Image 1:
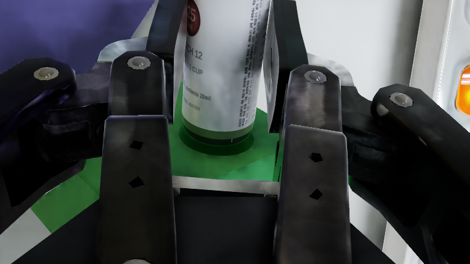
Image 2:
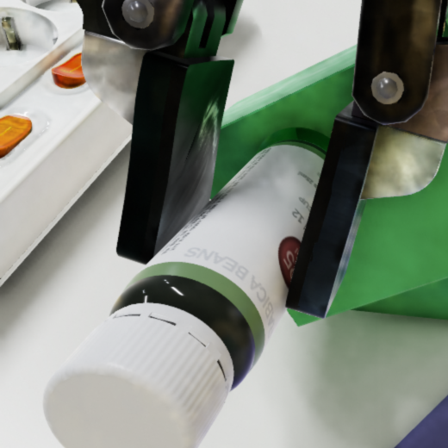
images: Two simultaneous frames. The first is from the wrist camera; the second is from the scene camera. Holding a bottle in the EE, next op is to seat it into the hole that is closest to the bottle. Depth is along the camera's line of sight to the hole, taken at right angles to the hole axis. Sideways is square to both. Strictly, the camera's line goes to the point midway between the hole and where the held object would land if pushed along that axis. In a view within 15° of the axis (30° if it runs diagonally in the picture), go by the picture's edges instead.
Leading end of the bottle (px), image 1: x=217, y=130
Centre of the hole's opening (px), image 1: x=216, y=135
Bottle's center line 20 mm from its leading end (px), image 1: x=222, y=76
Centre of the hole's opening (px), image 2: x=304, y=175
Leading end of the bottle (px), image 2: x=301, y=180
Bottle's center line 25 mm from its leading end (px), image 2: x=264, y=230
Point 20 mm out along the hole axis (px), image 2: x=273, y=214
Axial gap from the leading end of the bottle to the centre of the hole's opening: 2 mm
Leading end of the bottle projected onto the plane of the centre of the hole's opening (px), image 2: x=303, y=177
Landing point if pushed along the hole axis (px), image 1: x=216, y=134

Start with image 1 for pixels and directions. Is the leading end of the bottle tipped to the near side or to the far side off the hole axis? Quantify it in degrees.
1.9° to the far side

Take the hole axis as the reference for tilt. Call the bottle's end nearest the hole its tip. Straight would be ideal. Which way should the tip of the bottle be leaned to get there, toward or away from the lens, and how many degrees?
Toward the lens, 1.9°

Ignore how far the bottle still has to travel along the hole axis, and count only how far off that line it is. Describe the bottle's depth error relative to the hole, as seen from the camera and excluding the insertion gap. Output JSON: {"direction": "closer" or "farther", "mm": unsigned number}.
{"direction": "farther", "mm": 1}

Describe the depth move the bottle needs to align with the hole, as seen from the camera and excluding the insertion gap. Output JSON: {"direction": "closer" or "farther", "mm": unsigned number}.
{"direction": "closer", "mm": 1}
